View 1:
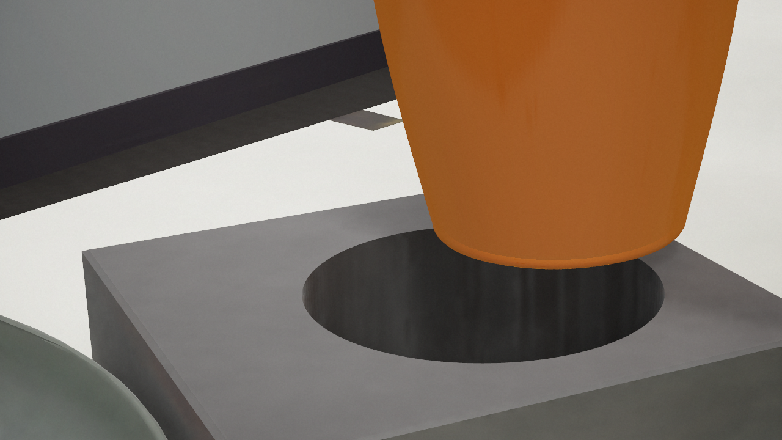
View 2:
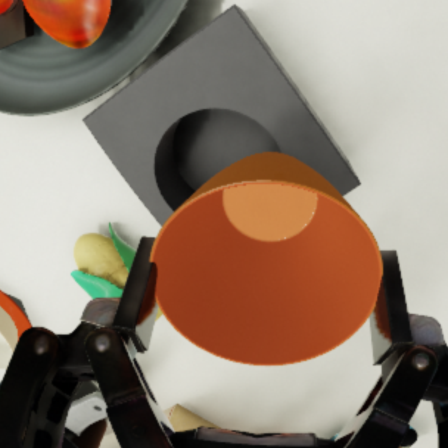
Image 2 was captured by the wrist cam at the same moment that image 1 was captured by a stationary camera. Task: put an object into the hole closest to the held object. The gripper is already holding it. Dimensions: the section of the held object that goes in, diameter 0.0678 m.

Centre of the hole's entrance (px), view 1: (482, 286)
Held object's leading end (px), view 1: (558, 227)
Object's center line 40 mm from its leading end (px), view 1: (555, 36)
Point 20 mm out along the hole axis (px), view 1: (481, 188)
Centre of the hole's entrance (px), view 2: (218, 173)
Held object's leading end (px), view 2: (270, 199)
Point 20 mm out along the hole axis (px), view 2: (212, 188)
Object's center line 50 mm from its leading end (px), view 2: (267, 246)
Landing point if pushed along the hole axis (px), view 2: (270, 196)
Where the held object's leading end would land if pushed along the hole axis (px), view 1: (558, 241)
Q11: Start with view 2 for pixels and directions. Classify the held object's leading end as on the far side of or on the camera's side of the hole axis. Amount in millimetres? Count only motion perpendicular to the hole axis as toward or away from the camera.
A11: Far side, 6 mm
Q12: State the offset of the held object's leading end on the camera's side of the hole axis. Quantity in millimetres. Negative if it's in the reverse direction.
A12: -6
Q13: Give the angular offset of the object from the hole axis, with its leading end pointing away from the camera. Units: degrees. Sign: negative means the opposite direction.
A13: 2
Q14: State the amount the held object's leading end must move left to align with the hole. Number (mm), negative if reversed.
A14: 29
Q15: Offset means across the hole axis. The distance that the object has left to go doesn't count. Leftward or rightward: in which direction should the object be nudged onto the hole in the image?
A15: Leftward
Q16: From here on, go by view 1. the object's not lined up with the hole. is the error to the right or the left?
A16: to the right
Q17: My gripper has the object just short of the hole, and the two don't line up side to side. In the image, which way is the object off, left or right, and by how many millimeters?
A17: Right, 15 mm
